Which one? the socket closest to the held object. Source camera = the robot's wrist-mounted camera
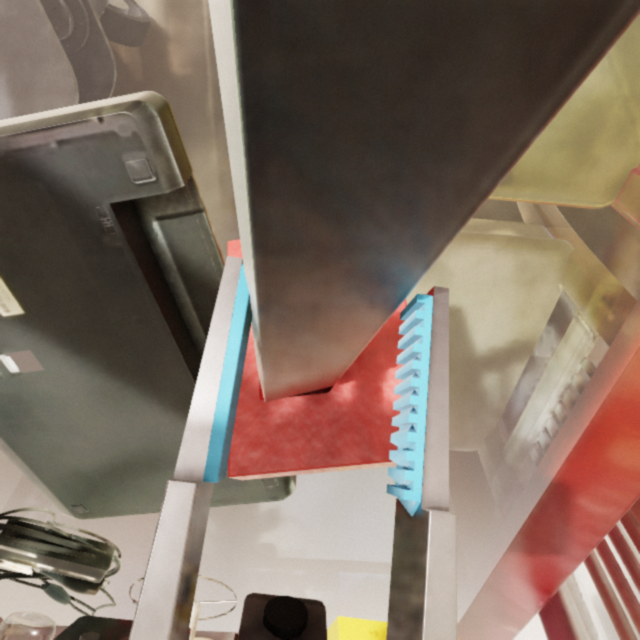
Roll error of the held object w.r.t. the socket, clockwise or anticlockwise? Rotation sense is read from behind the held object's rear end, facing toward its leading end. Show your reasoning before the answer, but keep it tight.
Across its leading end, its midline runs from (259, 378) to (340, 360)
Matched to the socket, that would run from (258, 371) to (341, 366)
So it's rolled about 10° anticlockwise
So: anticlockwise
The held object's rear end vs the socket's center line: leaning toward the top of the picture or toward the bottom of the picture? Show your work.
Leading end at (300, 369)
50 mm back along its center line: (308, 344)
If it were straight, that would be at (277, 332)
The difference has a component of 11.4 px toward the bottom of the picture
At about 2.47 px/mm, that's 11.4 / 2.47 = 4.6 mm
Its rear end leans asin(4.6 / 50) = 5° that way, so its leading end points toward the top of the picture
So: down
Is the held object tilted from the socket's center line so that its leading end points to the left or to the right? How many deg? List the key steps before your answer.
Leading end at (300, 369)
50 mm back along its center line: (308, 344)
If it were straight, that would be at (277, 332)
The difference has a component of 30.9 px to the right
At about 2.58 px/mm, that's 30.9 / 2.58 = 12.0 mm
Its rear end leans asin(12.0 / 50) = 14° that way, so its leading end points to the left
So: left, 14°
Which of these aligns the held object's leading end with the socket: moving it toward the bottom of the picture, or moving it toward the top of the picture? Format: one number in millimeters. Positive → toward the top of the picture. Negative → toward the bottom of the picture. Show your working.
Leading end at (300, 369), socket at (298, 372)
Gap along the axis ≈ 9.2 mm
Pushed straight in, it lands at (303, 374)
Its miss has a component of 2.5 px toward the bottom of the picture
Scale that way ≈ 1.94 px/mm
Offset = 2.5 / 1.94 = 1.3 mm
So: +1.3
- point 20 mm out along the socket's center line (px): (290, 360)
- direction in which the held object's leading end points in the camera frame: [-0.10, 0.29, 0.95]
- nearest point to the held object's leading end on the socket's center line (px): (295, 367)
